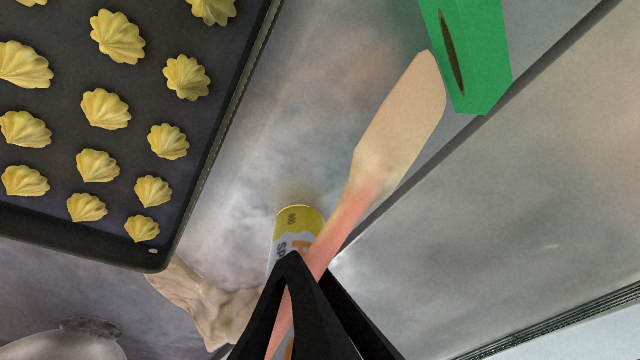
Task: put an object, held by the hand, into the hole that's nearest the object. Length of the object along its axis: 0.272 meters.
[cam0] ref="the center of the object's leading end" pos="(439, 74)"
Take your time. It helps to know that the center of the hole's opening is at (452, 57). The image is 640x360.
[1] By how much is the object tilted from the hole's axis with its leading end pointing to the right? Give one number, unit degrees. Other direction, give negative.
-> -7

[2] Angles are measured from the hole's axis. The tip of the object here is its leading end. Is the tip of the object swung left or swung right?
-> It's swung left.

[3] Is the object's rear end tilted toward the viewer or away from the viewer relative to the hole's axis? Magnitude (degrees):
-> toward, 7°

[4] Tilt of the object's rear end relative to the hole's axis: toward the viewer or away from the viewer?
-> toward

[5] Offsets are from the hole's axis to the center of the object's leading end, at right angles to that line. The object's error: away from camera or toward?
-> Away from the camera.

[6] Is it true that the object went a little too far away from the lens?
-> Yes

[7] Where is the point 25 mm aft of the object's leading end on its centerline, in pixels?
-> (421, 101)

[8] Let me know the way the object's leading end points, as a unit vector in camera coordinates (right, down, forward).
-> [0.57, -0.79, 0.23]

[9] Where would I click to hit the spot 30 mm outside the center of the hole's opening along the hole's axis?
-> (422, 91)

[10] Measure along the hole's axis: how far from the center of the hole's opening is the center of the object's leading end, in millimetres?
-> 5.5 mm

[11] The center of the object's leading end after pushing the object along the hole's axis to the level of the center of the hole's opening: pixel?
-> (444, 69)
